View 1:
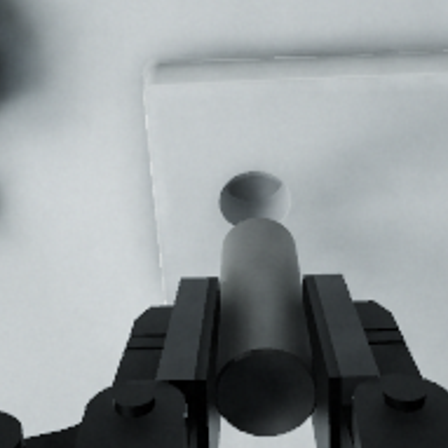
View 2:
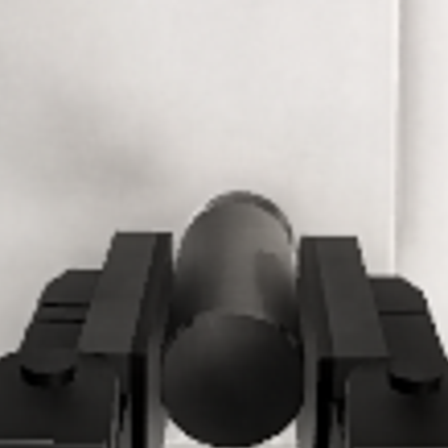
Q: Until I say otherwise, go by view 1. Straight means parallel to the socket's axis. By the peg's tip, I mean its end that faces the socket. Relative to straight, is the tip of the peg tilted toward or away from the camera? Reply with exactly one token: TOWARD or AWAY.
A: AWAY
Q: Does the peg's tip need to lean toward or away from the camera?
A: It needs to lean toward the camera.
